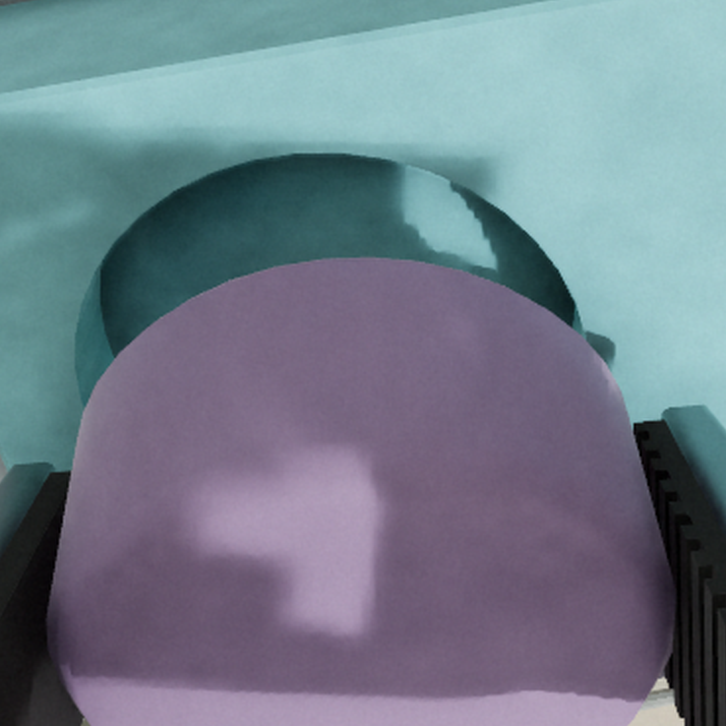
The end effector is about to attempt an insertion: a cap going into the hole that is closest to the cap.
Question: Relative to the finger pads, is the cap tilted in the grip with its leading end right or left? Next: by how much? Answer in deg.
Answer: 1° left
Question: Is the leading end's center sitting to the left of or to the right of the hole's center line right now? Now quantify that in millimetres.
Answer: 3 mm right
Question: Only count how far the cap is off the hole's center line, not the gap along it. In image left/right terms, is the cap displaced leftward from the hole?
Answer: No
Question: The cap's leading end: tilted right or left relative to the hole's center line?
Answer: left
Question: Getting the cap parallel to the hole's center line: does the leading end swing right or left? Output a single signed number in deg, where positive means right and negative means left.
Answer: +5
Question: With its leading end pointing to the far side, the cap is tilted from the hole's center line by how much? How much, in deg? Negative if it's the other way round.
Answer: -8
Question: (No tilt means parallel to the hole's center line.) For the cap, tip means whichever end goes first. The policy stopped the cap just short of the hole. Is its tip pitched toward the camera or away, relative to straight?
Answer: Its tip is pitched toward the camera.
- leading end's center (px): [352, 462]
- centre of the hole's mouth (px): [327, 385]
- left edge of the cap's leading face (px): [81, 457]
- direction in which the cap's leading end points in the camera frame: [0.00, -0.68, 0.73]
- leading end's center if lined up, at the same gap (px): [321, 459]
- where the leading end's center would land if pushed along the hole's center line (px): [356, 388]
